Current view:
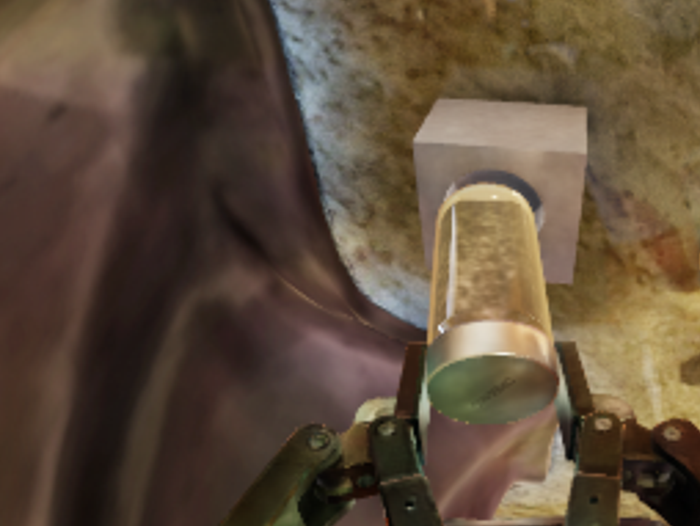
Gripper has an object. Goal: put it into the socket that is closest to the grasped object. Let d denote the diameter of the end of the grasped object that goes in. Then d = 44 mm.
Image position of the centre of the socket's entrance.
[493, 212]
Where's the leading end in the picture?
[485, 220]
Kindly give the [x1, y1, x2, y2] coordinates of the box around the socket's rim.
[444, 169, 544, 251]
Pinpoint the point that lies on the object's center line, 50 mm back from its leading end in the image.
[488, 301]
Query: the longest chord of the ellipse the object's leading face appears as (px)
94 px
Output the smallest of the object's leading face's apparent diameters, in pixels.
74 px
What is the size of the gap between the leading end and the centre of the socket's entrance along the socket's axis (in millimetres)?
4.8 mm
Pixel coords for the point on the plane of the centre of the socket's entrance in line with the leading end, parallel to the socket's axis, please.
[487, 214]
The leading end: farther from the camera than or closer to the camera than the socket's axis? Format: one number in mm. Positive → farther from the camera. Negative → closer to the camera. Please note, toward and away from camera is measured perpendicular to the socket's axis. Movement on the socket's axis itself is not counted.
2.1
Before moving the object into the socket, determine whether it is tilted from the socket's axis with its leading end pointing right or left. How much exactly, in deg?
left, 10°
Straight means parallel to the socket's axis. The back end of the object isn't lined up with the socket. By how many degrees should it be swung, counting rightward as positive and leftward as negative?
-10°
